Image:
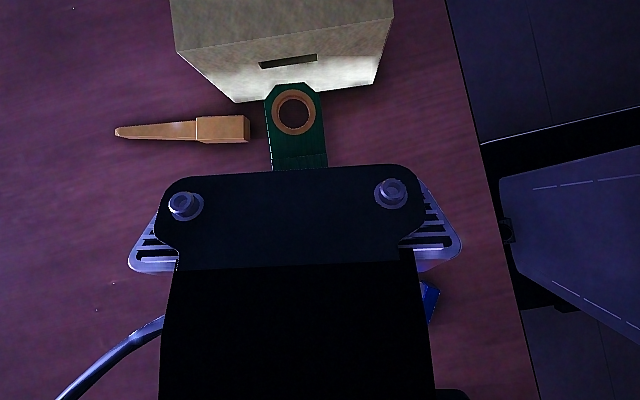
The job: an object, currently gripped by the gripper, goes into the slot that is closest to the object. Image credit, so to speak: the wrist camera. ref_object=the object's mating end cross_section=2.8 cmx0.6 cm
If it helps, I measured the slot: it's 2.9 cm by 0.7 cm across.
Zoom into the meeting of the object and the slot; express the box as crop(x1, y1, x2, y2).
crop(210, 50, 360, 200)
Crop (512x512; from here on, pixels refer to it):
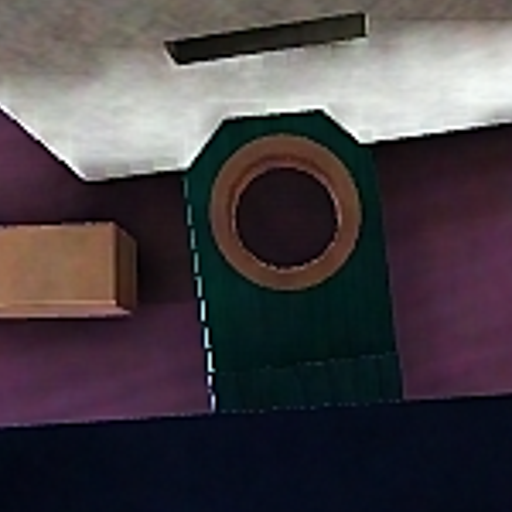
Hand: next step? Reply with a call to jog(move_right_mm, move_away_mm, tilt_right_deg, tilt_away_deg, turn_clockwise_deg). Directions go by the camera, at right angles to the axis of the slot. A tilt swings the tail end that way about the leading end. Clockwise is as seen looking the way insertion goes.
jog(0.4, -2.9, -1, -6, -8)
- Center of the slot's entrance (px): (267, 39)
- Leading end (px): (273, 119)
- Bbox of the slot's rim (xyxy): [162, 11, 369, 65]
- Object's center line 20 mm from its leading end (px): (291, 258)
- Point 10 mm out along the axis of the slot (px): (275, 109)
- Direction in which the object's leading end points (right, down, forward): [-0.11, -0.98, -0.13]
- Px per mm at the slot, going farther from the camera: 3.7
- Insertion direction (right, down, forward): [-0.11, -0.99, -0.03]
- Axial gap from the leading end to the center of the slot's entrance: 10.2 mm
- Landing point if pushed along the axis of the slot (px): (266, 49)
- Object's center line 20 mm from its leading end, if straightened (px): (289, 255)
